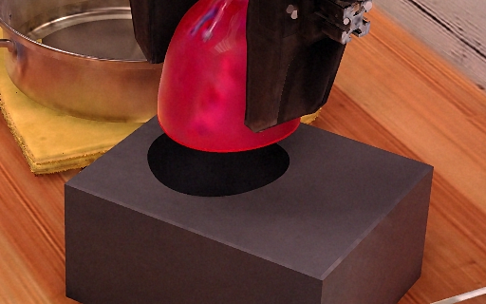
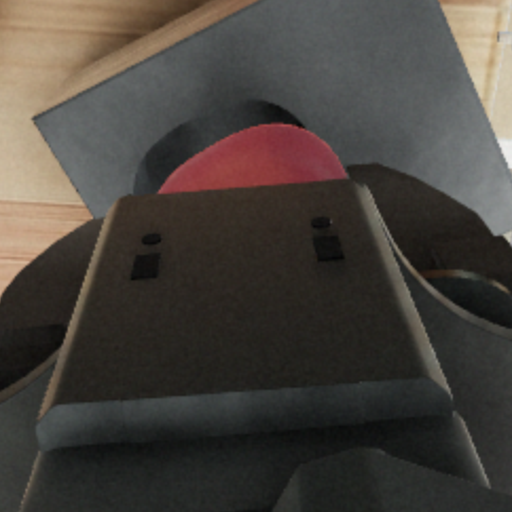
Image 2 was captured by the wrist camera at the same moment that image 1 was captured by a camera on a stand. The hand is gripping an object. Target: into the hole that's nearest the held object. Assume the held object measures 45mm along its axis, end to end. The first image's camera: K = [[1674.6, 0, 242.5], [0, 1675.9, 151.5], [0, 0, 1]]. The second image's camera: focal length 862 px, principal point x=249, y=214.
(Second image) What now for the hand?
Move the object 5.0 mm left. Then push it straight in.

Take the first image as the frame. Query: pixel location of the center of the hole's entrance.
x=217, y=159

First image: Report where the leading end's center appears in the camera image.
x=228, y=116

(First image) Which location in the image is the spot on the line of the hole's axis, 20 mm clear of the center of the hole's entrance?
x=219, y=102

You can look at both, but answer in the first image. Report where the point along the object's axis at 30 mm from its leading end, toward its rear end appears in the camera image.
x=232, y=26

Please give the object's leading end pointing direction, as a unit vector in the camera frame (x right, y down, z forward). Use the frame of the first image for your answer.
[-0.04, 0.85, 0.52]

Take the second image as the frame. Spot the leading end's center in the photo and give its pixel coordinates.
x=257, y=223

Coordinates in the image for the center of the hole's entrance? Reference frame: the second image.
x=233, y=193

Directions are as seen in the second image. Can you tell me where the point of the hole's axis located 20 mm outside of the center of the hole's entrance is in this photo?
x=232, y=228

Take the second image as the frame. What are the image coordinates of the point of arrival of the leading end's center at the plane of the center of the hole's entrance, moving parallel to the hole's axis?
x=256, y=193

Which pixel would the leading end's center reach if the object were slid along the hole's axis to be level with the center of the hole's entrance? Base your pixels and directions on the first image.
x=226, y=166

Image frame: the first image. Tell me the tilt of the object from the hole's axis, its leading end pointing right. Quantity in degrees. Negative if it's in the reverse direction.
0
